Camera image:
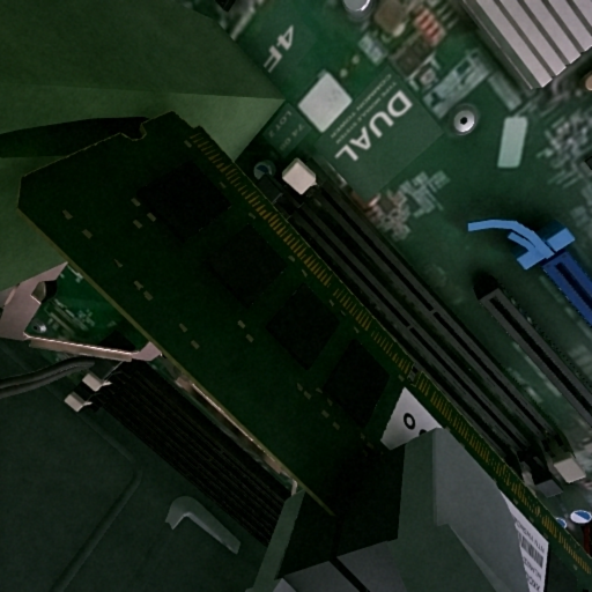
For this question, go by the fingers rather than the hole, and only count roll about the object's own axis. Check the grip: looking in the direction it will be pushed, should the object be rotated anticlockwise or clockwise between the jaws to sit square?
It should be rotated clockwise between the jaws.
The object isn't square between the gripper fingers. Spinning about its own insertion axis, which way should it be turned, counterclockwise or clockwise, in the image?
clockwise
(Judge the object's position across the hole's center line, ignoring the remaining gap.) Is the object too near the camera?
Yes
